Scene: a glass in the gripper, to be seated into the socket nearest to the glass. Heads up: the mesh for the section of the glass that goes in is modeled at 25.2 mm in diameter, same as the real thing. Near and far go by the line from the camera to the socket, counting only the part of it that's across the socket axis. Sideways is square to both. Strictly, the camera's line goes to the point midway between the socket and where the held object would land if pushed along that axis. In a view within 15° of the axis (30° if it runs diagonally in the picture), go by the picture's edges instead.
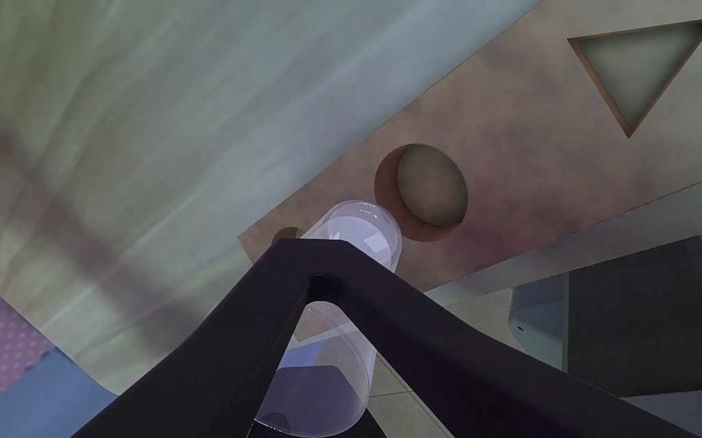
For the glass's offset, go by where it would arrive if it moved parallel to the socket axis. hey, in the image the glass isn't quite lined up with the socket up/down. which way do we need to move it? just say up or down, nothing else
up

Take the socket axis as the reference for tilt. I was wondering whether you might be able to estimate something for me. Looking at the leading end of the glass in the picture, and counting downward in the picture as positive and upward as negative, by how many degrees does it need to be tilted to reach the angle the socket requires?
+13.4°

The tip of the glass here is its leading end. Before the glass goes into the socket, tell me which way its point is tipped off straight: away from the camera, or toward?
Away

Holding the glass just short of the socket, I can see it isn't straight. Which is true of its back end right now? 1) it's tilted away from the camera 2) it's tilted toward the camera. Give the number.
2

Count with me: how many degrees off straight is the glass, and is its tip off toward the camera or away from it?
10.2 degrees, away from the camera.

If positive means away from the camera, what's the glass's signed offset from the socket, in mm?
+17.6 mm

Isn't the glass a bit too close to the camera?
No

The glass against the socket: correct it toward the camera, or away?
toward the camera
